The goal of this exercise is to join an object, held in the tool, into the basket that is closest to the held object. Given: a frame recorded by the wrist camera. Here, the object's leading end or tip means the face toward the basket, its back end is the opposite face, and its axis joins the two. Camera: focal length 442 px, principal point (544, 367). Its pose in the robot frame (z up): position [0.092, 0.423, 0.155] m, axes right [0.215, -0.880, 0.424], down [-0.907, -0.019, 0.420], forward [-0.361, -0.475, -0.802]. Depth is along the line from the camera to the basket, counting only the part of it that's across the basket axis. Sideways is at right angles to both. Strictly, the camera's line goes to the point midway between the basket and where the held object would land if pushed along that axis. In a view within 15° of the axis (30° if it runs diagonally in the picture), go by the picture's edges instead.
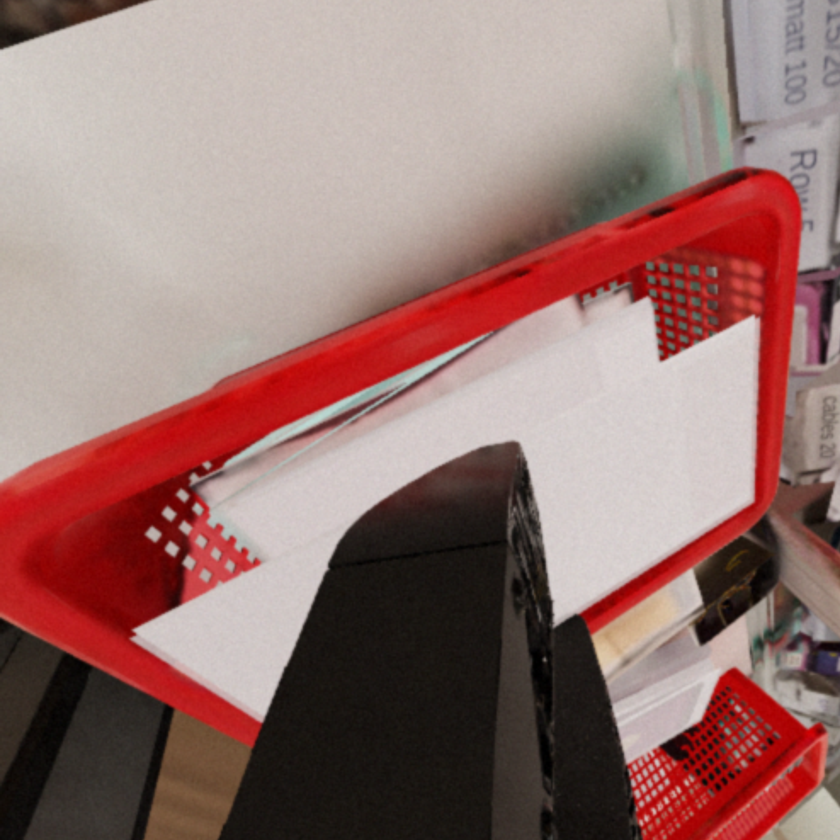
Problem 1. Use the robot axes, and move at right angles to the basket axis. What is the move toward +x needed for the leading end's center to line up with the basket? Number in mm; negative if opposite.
-11

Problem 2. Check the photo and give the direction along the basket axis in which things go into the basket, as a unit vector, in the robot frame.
[0.00, 0.00, -1.00]

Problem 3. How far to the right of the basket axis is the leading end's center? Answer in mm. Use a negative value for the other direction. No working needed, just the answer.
-5

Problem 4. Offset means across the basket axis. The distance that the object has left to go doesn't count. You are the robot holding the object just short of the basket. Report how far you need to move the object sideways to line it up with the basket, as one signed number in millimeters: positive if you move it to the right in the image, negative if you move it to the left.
+5 mm

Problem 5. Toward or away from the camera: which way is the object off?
Toward the camera

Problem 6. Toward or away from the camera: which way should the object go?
Away from the camera

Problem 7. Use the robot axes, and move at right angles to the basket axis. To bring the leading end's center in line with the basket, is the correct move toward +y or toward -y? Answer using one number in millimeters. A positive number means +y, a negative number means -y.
-13

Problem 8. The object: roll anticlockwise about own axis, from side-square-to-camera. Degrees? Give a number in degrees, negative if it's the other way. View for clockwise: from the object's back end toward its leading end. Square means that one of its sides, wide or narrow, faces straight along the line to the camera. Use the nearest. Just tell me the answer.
-4

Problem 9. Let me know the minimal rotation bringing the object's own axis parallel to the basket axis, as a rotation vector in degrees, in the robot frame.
[1, 0, 0]

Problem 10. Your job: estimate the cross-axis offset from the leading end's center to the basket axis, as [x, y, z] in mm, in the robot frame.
[-11.2, -13.5, 0.0]
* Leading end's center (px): (539, 543)
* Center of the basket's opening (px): (544, 523)
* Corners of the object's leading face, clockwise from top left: (132, 629), (754, 314), (750, 498), (334, 761)
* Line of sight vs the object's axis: 53°
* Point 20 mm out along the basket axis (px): (569, 565)
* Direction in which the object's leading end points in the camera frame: [-0.42, -0.42, 0.81]
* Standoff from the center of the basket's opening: 19 mm
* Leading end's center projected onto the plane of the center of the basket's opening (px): (517, 504)
